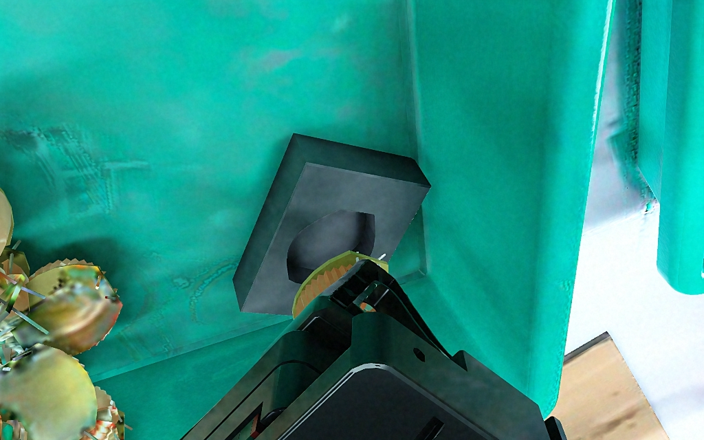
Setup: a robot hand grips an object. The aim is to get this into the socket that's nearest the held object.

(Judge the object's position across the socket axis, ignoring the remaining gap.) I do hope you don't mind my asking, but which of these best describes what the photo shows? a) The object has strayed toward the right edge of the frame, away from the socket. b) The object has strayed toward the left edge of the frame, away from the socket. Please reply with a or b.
b

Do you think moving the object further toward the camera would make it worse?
Yes

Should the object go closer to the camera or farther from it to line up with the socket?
Farther
